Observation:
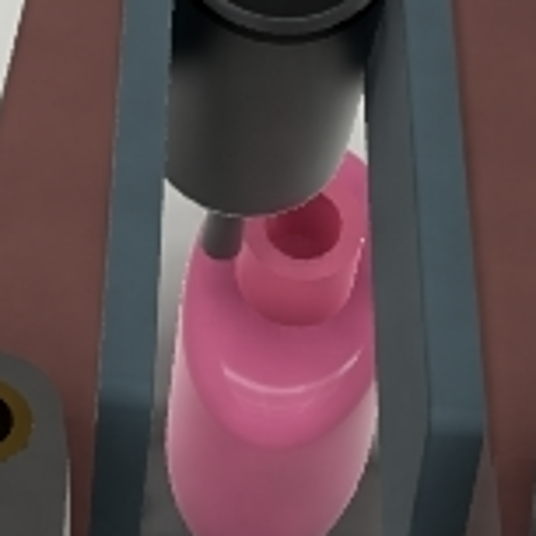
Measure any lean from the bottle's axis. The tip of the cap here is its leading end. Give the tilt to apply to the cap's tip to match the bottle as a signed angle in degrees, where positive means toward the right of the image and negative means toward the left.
+1.7°
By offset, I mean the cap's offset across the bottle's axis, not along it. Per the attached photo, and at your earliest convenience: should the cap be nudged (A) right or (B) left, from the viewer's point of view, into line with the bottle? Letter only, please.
A
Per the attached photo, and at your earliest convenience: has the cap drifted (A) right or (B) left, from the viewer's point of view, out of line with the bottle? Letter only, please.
B
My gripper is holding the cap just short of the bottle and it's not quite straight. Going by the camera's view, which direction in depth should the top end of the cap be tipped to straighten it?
Away from the camera
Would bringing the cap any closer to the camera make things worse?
Yes
